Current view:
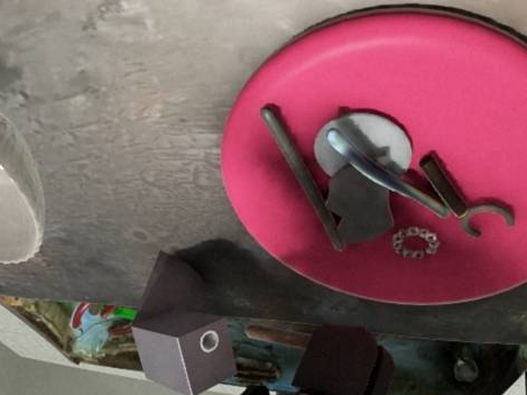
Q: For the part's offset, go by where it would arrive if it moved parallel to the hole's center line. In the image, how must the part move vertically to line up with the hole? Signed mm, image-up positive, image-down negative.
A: -6.7 mm
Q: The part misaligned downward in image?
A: No
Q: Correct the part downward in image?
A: Yes
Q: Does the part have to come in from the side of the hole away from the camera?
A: Yes
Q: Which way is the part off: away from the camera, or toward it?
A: away
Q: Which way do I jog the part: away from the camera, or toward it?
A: toward
